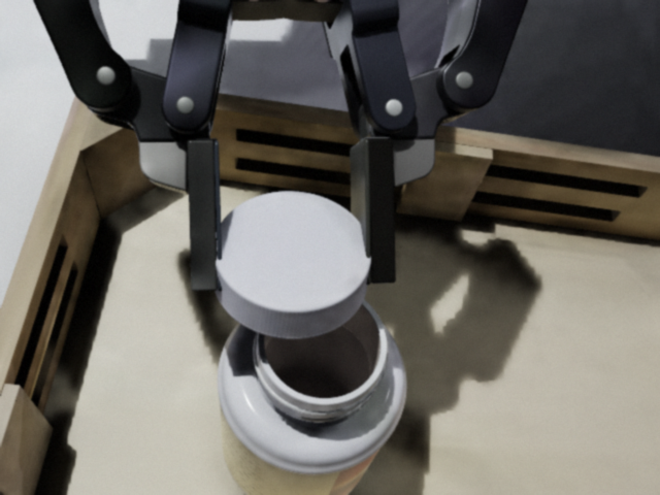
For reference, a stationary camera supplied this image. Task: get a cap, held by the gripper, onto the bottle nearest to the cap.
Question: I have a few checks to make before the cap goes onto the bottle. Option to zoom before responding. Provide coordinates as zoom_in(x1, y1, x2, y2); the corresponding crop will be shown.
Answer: zoom_in(150, 140, 450, 440)
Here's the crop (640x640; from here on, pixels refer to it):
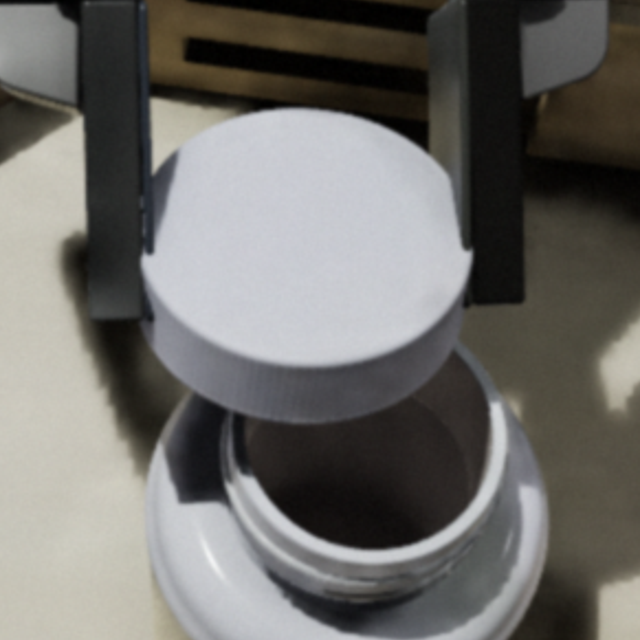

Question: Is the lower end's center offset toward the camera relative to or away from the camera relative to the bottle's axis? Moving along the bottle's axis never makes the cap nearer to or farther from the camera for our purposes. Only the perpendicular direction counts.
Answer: Away

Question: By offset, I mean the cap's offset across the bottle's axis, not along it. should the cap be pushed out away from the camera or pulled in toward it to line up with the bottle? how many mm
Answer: pulled in toward the camera, 11.3 mm

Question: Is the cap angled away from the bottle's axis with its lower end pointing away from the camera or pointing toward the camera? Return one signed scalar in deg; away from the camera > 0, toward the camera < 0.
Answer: -10

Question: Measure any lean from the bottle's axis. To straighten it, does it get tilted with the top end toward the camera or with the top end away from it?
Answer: Top toward

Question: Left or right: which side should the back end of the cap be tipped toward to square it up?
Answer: Right

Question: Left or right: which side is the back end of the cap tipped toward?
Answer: Left
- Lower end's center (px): (301, 287)
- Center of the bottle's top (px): (370, 428)
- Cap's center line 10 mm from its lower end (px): (305, 234)
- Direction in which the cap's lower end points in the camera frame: [-0.09, 0.65, 0.75]

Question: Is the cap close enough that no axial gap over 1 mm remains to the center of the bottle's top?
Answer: No
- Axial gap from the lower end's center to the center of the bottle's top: 11.6 mm
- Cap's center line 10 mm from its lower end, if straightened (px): (307, 247)
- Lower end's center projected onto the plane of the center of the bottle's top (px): (294, 329)
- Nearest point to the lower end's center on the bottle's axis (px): (380, 390)
